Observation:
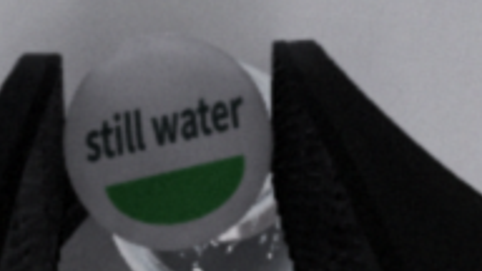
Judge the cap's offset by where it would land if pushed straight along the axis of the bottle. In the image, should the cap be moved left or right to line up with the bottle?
Right
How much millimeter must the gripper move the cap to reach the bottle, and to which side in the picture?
7.9 mm to the right
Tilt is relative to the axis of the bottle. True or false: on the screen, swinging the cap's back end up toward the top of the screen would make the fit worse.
False
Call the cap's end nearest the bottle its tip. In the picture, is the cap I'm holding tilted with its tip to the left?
Yes
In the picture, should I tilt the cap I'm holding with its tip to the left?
No
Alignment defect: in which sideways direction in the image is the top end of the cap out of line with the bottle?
Right
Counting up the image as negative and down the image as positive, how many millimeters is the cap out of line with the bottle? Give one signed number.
+1.0 mm
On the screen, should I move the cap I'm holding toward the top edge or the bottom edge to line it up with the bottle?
top
